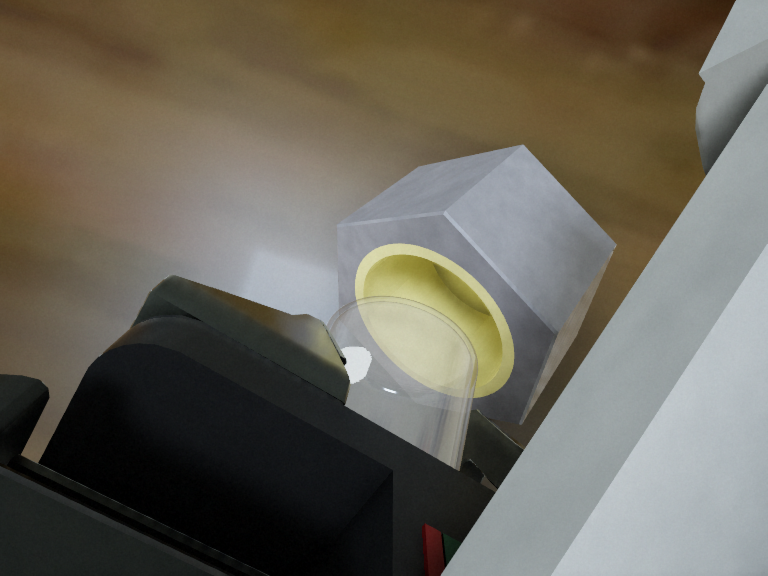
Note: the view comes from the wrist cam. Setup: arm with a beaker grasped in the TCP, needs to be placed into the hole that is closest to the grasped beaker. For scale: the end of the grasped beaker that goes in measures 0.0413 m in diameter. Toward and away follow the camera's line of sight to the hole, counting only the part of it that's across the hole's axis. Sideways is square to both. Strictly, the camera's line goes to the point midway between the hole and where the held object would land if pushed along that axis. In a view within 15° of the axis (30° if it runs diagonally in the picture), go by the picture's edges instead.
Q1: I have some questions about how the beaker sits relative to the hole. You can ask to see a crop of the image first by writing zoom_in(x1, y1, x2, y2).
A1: zoom_in(240, 170, 520, 450)
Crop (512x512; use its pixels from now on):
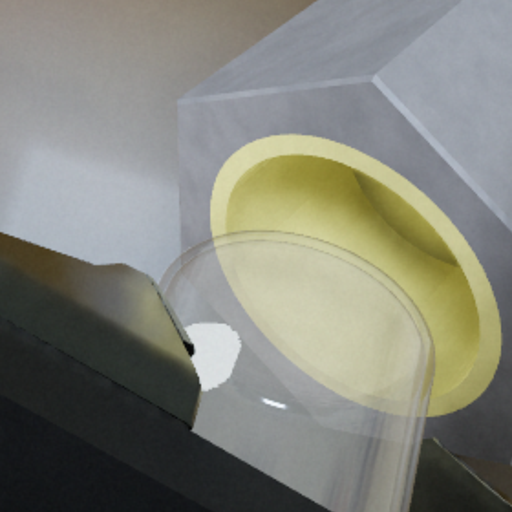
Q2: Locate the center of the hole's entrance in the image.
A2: (342, 284)
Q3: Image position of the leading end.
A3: (297, 319)
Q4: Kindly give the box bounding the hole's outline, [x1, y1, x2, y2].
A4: [225, 154, 479, 400]
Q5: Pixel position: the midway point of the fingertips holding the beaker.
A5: (267, 390)
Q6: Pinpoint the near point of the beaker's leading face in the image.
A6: (358, 246)
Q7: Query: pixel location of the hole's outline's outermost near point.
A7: (415, 208)
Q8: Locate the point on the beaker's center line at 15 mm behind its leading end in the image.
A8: (270, 403)
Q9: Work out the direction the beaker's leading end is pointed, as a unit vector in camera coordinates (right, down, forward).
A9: [0.27, -0.68, 0.68]
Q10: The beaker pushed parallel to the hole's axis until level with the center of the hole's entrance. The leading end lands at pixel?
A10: (325, 289)
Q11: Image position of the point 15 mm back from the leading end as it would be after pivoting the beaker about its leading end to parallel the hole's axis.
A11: (234, 385)
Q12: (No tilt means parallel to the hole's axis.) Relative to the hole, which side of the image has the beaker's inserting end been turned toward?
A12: Left
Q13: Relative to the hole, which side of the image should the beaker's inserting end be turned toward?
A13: Right
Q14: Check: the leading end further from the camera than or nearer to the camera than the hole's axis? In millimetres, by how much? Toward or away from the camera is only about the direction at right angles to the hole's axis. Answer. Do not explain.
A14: 3.8 mm further
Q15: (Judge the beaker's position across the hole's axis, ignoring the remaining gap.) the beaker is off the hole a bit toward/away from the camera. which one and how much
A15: away, 3.8 mm
